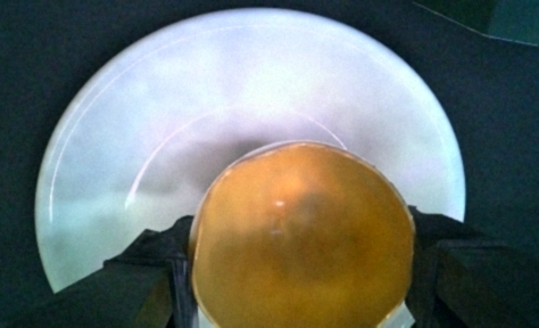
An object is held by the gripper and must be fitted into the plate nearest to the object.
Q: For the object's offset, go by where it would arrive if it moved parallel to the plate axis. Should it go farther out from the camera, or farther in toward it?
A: Farther out from the camera, 1.4 mm.
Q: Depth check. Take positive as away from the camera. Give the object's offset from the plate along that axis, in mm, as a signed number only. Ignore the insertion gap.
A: -1.4
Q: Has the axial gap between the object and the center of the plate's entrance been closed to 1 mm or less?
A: yes
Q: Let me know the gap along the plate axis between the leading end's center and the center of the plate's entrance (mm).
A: 0.3 mm
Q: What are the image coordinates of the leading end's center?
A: (279, 215)
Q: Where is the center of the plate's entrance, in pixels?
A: (254, 228)
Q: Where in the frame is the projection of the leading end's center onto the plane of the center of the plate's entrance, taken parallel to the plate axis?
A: (279, 215)
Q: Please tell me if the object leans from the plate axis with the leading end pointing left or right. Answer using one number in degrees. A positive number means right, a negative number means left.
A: -3
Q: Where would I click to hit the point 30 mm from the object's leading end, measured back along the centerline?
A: (305, 259)
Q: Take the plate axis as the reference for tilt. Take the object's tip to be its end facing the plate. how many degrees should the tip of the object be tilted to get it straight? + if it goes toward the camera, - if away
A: +10°
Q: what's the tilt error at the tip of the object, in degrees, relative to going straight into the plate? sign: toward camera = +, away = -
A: -10°
